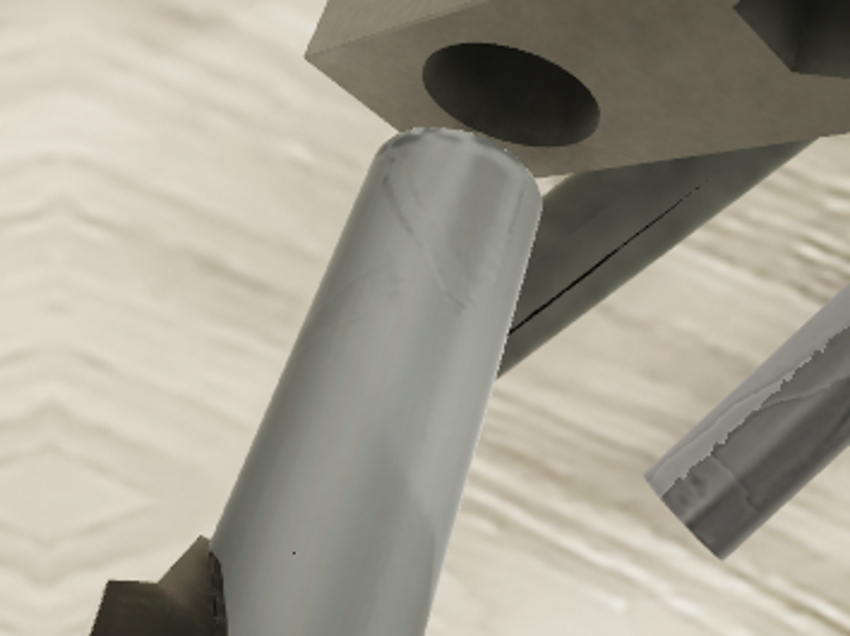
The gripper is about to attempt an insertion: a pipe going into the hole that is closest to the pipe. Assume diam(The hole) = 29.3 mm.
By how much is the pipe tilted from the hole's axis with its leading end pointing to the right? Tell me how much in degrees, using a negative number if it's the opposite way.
0
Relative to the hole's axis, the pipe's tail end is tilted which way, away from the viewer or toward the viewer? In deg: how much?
Toward, 16°
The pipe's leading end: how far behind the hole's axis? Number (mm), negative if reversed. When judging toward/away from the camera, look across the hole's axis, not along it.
+6.1
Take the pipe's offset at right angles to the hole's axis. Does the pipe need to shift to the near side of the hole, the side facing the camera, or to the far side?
near
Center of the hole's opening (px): x=509, y=98
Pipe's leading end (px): x=455, y=189
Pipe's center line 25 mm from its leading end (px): x=412, y=313
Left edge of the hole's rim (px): x=422, y=68
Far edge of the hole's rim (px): x=494, y=138
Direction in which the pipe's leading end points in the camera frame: [0.31, -0.71, 0.63]
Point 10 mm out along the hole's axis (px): x=491, y=151
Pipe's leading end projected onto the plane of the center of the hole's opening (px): x=483, y=108
